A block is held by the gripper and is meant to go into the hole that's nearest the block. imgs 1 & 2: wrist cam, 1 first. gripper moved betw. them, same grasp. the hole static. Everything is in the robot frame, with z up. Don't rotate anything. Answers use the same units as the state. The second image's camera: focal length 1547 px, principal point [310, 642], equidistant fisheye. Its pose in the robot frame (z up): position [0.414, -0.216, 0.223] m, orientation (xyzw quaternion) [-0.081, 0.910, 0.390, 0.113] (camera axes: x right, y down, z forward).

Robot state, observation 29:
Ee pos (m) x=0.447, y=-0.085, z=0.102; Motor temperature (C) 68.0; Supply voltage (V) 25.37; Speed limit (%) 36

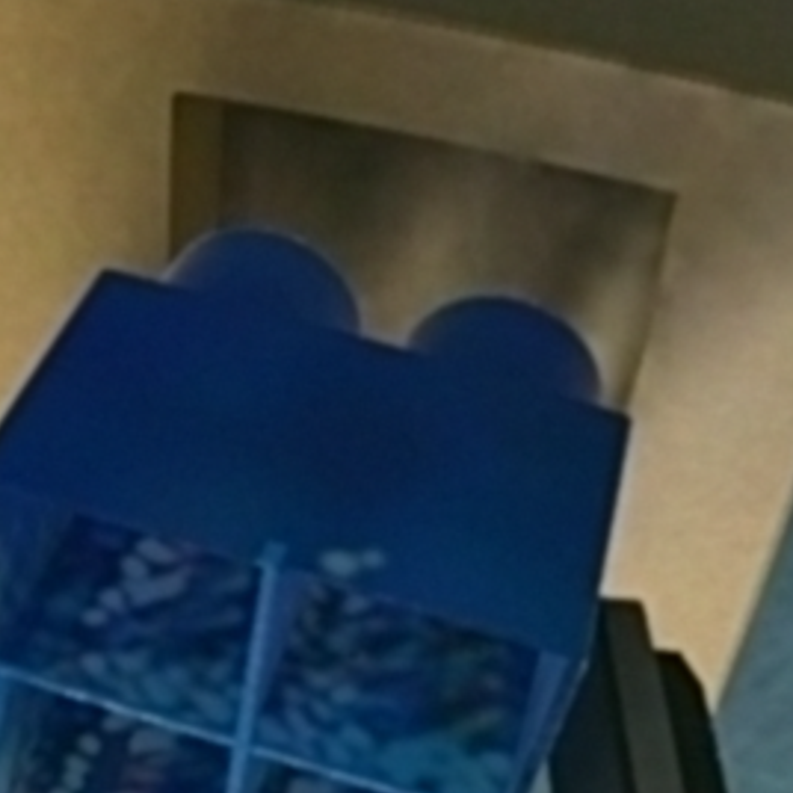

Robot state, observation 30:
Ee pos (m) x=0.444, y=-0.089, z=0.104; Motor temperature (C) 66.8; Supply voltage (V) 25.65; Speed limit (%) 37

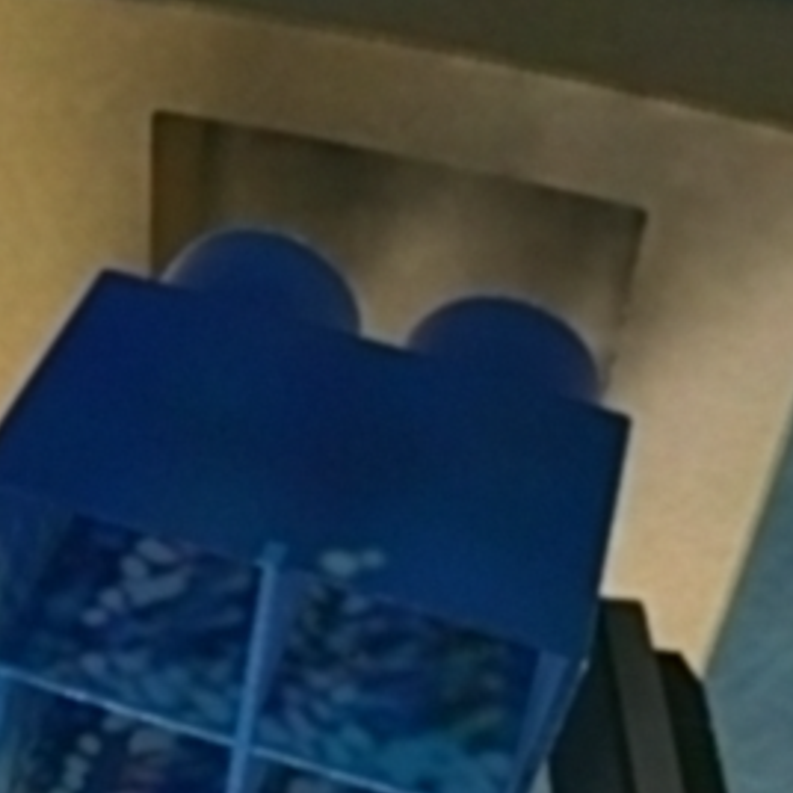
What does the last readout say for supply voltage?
25.65 V
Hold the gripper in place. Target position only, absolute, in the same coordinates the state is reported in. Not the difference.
x=0.444, y=-0.089, z=0.104
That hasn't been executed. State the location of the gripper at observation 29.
x=0.447, y=-0.085, z=0.102
